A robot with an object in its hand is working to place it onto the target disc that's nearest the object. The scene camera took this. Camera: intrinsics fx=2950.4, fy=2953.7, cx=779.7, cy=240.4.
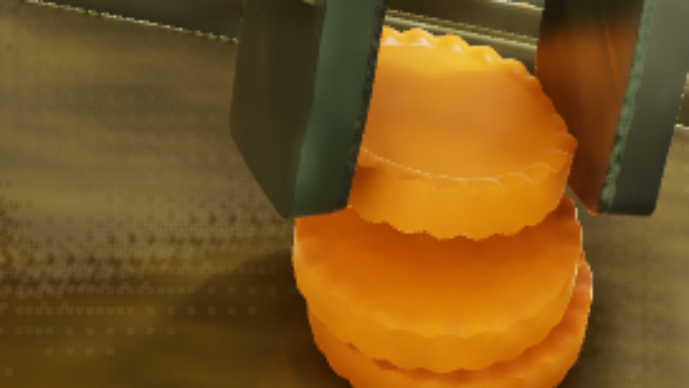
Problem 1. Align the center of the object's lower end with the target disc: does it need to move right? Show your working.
Lower end at (423, 156), target disc at (440, 224)
Gap along the axis ≈ 7.4 mm
Pushed straight on, it lands at (417, 201)
Its miss has a component of 26.3 px left
Scale that way ≈ 9.01 px/mm
Offset = 26.3 / 9.01 = 2.9 mm
Final answer: Yes
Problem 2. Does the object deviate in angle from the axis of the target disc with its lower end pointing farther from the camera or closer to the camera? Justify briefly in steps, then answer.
If it were straight, the object would be seen about 43° from end-on
It's seen about 58° from end-on
Its top leans 58 - 43 = 15° farther from the camera, so its lower end points closer to the camera
Final answer: Closer
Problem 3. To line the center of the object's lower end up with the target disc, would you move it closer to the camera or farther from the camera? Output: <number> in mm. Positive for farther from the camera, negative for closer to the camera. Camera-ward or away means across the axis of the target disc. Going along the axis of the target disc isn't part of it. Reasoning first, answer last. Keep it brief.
Lower end at (423, 156), target disc at (440, 224)
Gap along the axis ≈ 7.4 mm
Pushed straight on, it lands at (417, 201)
Its miss has a component of 19.2 px farther from the camera
Scale that way ≈ 6.65 px/mm
Offset = 19.2 / 6.65 = 2.9 mm
Final answer: -2.9
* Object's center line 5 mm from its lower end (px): (432, 119)
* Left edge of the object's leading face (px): (280, 125)
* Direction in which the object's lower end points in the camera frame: [-0.27, 0.81, 0.53]
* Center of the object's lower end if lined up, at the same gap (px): (447, 179)
